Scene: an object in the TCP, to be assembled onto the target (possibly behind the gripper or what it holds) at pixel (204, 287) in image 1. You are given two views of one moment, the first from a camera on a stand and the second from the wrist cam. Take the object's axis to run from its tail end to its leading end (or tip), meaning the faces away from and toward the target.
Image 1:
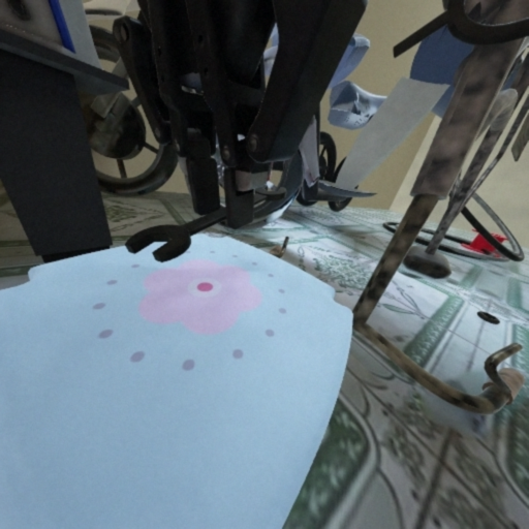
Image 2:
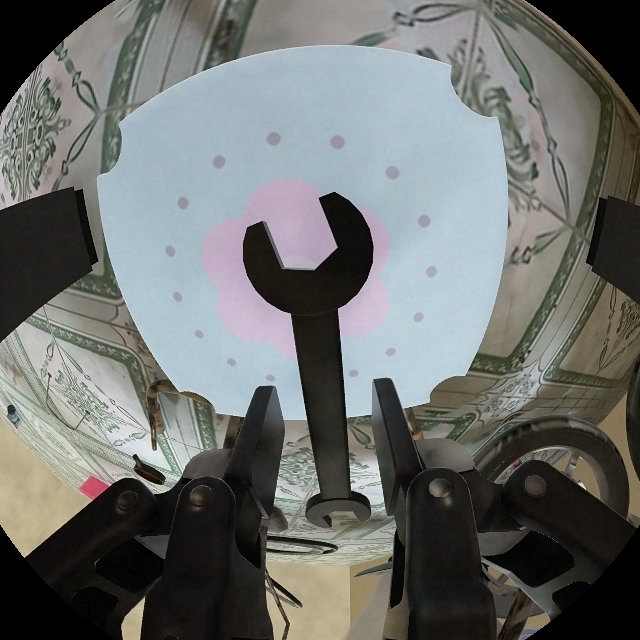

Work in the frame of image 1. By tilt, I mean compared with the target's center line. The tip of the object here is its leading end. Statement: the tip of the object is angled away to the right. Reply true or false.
true

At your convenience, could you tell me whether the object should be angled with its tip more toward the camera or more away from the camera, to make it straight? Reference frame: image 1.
Toward

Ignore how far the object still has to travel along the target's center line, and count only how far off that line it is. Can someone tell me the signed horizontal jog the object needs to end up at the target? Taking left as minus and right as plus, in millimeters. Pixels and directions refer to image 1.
-14 mm

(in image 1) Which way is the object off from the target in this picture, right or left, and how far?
Right, 14 mm

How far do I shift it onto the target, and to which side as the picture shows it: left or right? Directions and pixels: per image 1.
14 mm to the left

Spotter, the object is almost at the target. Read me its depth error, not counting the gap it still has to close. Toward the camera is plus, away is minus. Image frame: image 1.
-29 mm
